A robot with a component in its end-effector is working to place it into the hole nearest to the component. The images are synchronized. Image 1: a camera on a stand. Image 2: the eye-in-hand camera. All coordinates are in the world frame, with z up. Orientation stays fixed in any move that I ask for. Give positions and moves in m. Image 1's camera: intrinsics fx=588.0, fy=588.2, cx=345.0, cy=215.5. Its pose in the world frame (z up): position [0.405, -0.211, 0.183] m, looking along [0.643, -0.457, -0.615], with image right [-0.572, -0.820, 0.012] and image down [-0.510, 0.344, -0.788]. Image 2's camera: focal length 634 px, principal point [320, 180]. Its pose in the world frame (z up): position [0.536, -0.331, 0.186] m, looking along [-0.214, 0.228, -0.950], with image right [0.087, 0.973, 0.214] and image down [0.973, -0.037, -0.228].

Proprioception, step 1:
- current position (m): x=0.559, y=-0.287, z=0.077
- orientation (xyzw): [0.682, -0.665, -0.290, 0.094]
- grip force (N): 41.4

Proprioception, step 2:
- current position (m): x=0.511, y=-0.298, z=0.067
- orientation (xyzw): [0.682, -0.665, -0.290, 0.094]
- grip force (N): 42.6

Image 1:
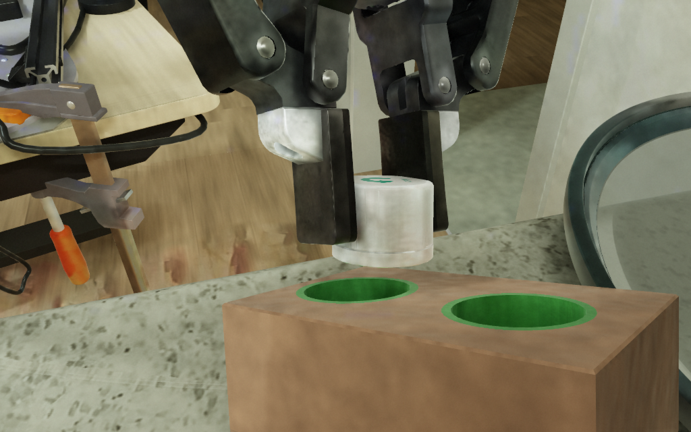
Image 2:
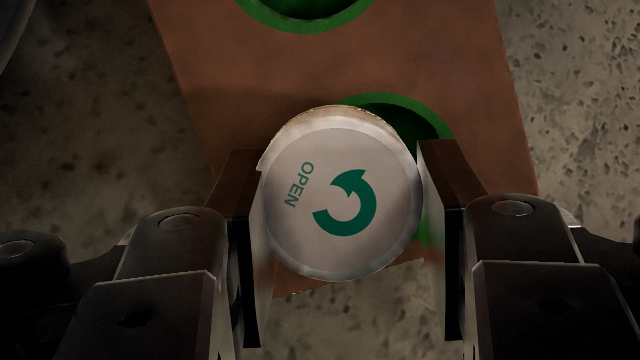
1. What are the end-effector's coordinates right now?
x=0.511, y=-0.298, z=0.067

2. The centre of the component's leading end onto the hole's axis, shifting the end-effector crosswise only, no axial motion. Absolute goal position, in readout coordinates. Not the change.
x=0.513, y=-0.290, z=0.068

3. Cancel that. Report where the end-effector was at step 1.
x=0.559, y=-0.287, z=0.077
